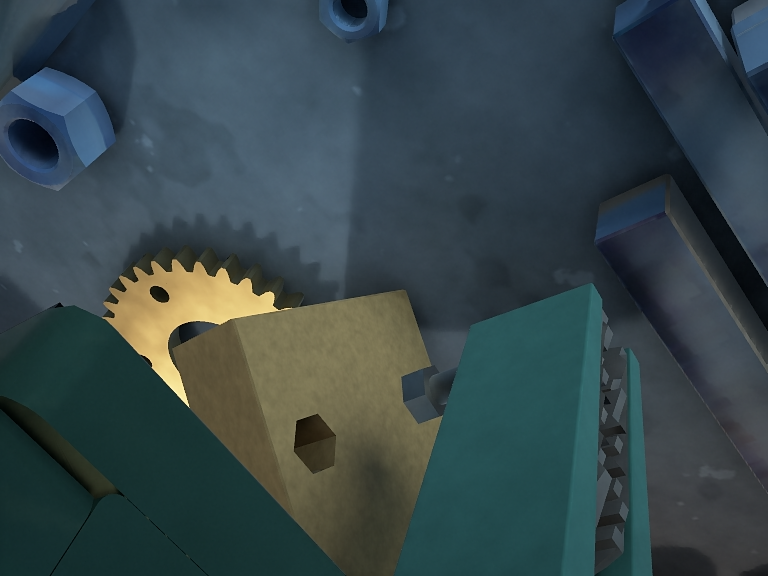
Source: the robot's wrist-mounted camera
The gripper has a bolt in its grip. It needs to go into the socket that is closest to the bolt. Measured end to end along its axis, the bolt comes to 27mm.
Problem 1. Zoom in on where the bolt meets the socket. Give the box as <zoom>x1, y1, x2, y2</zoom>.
<zoom>220, 290, 470, 540</zoom>
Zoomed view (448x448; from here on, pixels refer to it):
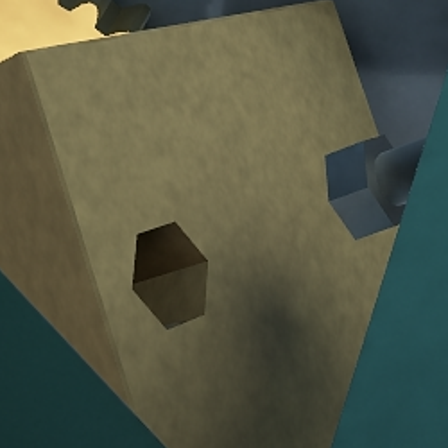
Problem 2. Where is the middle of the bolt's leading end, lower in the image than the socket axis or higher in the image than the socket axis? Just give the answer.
Higher
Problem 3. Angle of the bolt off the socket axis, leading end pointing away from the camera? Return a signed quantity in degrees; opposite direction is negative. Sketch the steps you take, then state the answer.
If it were straight, the bolt would be seen about 51° from end-on
It's seen about 63° from end-on
Its back end leans 63 - 51 = 12° farther from the camera, so its leading end points closer to the camera
Answer: -12
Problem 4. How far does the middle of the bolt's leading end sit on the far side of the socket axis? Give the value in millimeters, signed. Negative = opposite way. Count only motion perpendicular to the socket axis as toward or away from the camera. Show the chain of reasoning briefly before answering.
Leading end at [351, 193], socket at [171, 274]
Gap along the axis ≈ 27.4 mm
Pushed straight in, it lands at [184, 247]
Its miss has a component of 20.6 px farther from the camera
Scale that way ≈ 5.98 px/mm
Offset = 20.6 / 5.98 = 3.4 mm
Answer: +3.4
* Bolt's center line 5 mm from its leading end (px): [389, 179]
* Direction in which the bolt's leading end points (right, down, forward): [-0.82, 0.37, 0.44]
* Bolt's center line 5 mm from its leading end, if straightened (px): [385, 182]
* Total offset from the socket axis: 4.4 mm
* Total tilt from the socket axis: 11°
